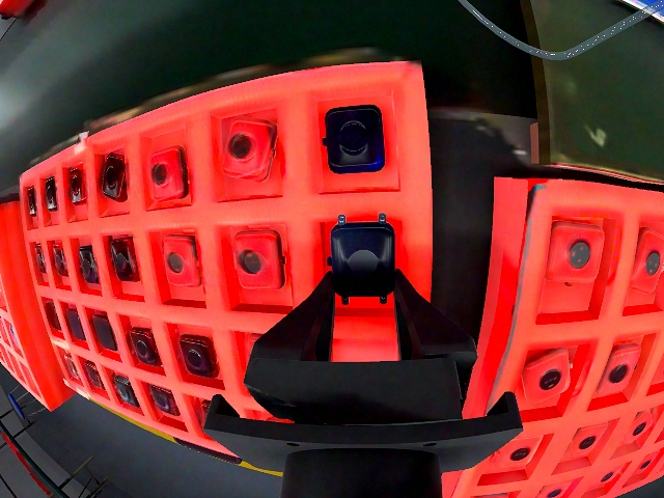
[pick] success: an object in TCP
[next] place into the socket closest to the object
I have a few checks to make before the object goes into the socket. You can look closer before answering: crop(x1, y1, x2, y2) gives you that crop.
crop(260, 100, 490, 330)
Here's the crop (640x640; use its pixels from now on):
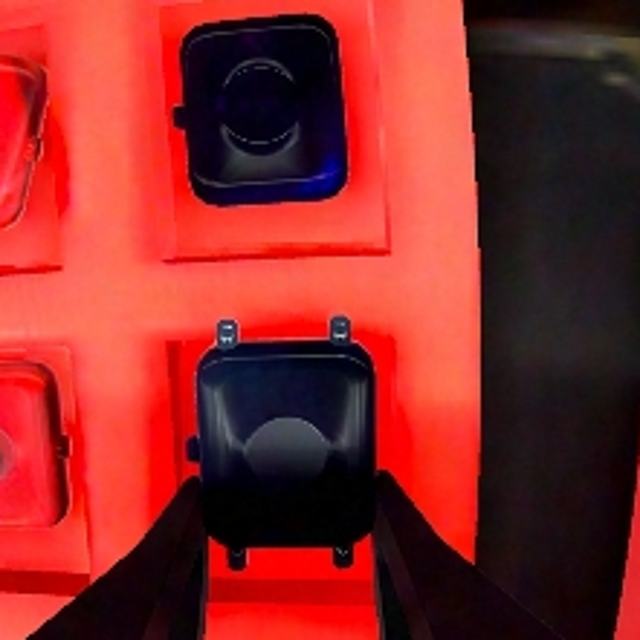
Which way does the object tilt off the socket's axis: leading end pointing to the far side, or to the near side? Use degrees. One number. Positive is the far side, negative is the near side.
2.0
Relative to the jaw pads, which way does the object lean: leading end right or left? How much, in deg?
0.0 degrees
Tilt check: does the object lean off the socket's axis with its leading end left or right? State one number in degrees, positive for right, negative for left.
-5.5
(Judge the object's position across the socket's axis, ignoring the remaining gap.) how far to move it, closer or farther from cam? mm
farther, 11.1 mm
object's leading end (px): (287, 440)
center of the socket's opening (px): (284, 477)
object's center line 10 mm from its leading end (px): (287, 454)
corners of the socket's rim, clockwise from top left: (164, 339), (396, 334), (395, 606), (182, 601)
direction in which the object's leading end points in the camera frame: [0.10, -0.22, 0.97]
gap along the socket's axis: 11.7 mm
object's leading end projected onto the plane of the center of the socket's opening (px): (293, 426)
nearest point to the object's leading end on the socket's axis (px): (277, 493)
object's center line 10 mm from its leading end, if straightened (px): (281, 454)
